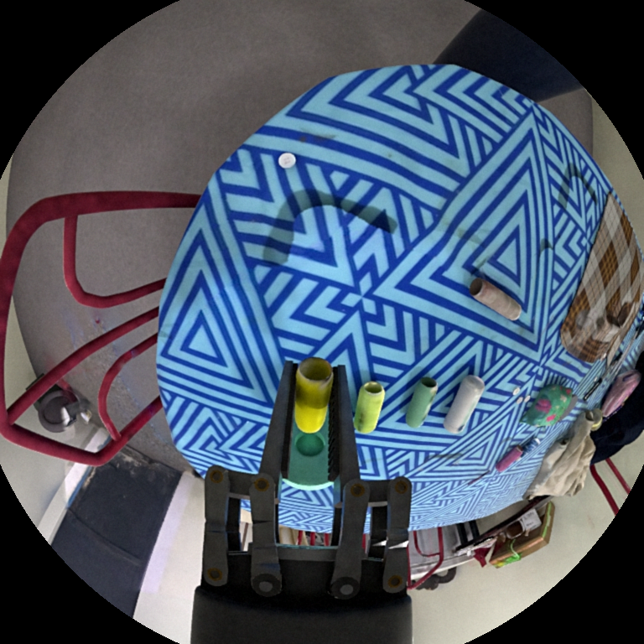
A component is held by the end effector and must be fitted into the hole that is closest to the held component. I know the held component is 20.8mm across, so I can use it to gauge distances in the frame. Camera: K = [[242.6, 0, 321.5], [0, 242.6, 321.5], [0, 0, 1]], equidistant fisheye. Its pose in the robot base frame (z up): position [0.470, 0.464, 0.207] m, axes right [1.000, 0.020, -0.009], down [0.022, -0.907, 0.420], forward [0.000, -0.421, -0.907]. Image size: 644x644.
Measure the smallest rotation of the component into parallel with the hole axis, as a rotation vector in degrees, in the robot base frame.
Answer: [5, -1, 3]
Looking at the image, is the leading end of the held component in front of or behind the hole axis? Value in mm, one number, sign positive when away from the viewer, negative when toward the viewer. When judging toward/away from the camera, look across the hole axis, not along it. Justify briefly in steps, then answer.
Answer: Leading end at (309, 421), hole at (309, 442)
Gap along the axis ≈ 35.3 mm
Pushed straight in, it lands at (309, 439)
Its miss has a component of 3.4 px away from the viewer
Scale that way ≈ 1.09 px/mm
Offset = 3.4 / 1.09 = 3.1 mm
=> 3.1
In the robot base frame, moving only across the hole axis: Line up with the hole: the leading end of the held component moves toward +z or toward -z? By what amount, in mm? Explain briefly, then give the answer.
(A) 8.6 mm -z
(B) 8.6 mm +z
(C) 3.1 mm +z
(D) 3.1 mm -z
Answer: Move to the right ≈ 0.2 mm, along [1.00, -0.01, -0.05]
Move away from the viewer ≈ -3.2 mm, along [-0.05, 0.28, -0.96]
z: 0.2 × -0.05 + -3.2 × -0.96 = 3.1 mm
=> C
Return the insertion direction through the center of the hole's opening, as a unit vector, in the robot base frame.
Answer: [-0.02, -0.96, -0.28]
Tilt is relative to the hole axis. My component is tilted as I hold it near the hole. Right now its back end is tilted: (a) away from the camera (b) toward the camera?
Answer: a
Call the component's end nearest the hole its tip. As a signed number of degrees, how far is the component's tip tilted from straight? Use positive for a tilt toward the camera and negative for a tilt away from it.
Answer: +5°
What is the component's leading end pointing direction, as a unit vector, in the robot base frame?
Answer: [-0.08, -0.98, -0.20]
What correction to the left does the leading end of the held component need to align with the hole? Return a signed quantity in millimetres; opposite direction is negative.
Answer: -0.2
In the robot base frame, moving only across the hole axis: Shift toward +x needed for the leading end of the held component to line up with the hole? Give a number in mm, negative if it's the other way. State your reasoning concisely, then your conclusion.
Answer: Move to the right ≈ 0.2 mm, along [1.00, -0.01, -0.05]
Move away from the viewer ≈ -3.2 mm, along [-0.05, 0.28, -0.96]
x: 0.2 × 1.0 + -3.2 × -0.05 = 0.4 mm
=> 0.4
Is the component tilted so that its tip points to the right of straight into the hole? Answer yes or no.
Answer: no
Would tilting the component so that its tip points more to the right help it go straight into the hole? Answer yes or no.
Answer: yes
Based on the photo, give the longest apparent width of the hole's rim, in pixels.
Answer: 30 px
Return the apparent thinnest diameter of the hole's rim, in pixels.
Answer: 27 px
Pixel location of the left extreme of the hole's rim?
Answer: (294, 442)
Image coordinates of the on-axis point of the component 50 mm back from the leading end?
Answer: (314, 377)
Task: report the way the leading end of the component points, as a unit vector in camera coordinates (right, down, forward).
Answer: [-0.10, 0.80, 0.59]
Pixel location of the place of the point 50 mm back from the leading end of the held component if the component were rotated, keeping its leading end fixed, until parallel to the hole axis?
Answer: (309, 383)
